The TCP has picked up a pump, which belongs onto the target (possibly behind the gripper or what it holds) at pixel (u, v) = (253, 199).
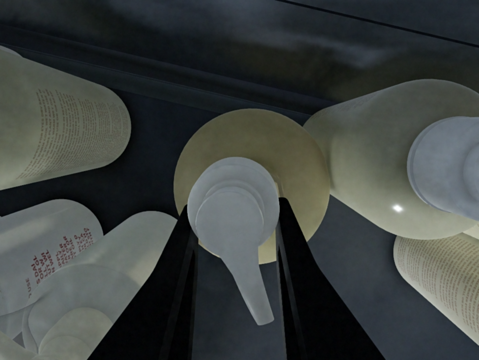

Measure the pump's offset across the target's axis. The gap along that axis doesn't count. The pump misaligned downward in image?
No
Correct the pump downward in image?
Yes
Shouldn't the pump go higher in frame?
No
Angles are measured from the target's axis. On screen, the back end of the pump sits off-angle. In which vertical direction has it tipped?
Down
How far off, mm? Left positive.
6.5 mm
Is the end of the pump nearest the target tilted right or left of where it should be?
right
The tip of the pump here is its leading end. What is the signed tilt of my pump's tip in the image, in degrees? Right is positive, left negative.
2°
